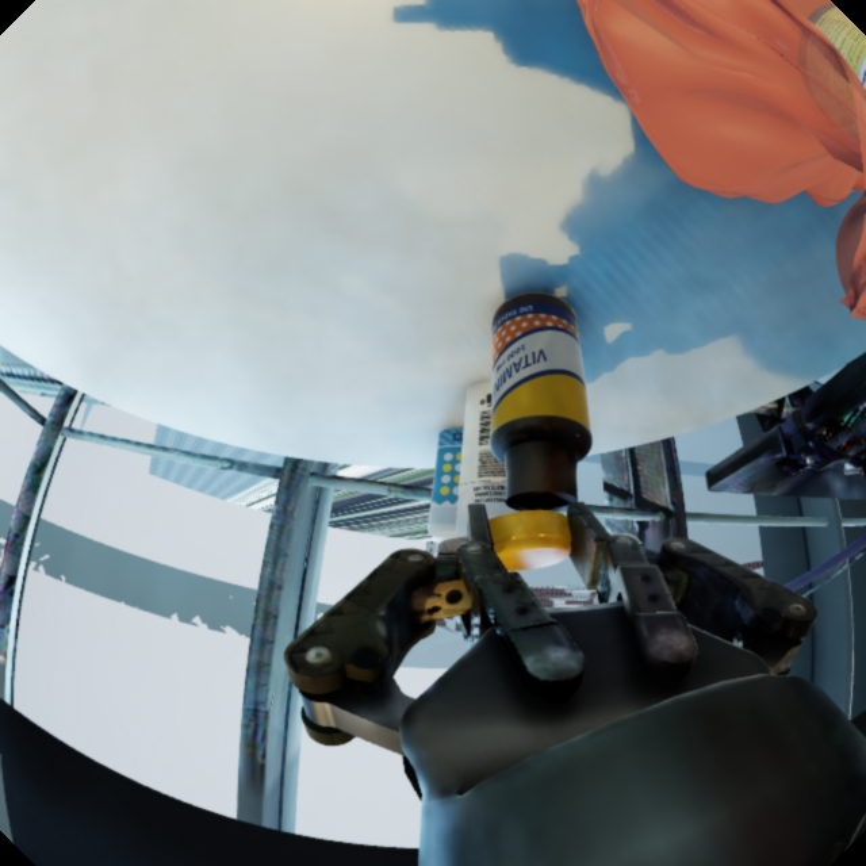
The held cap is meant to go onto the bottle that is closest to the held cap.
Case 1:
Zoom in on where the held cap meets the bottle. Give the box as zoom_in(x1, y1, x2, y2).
zoom_in(390, 430, 590, 630)
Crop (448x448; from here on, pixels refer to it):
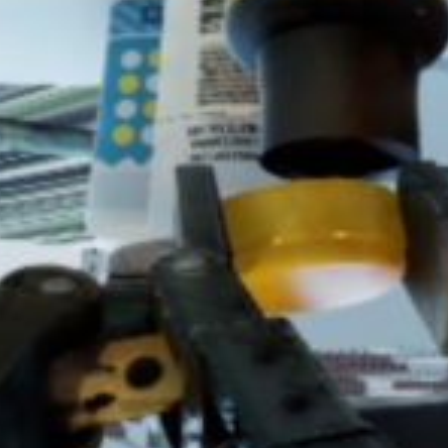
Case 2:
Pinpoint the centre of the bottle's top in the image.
(339, 162)
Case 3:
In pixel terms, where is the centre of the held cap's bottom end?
(299, 216)
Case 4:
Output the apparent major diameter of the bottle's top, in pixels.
163
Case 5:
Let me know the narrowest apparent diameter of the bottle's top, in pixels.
48
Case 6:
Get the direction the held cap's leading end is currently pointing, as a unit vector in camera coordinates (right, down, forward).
[-0.01, -0.84, 0.54]
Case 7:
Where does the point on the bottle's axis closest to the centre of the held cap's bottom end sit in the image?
(339, 210)
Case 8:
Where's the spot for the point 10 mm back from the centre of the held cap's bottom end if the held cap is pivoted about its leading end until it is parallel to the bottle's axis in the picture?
(297, 266)
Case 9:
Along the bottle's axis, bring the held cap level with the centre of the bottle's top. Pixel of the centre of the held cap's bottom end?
(300, 169)
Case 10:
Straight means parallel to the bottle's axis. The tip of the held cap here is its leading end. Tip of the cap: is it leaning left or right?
Left.
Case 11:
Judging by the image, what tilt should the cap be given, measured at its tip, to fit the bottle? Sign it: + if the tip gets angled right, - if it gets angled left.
7.7°
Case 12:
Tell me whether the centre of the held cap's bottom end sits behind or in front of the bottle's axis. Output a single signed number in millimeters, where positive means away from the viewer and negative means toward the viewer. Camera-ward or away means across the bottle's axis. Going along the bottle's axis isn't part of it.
+4.7
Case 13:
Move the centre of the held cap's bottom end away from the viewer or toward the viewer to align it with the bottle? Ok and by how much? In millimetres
4.7 mm toward
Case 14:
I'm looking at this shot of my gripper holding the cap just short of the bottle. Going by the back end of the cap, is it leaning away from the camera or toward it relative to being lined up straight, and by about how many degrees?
Toward the camera, 4.8°
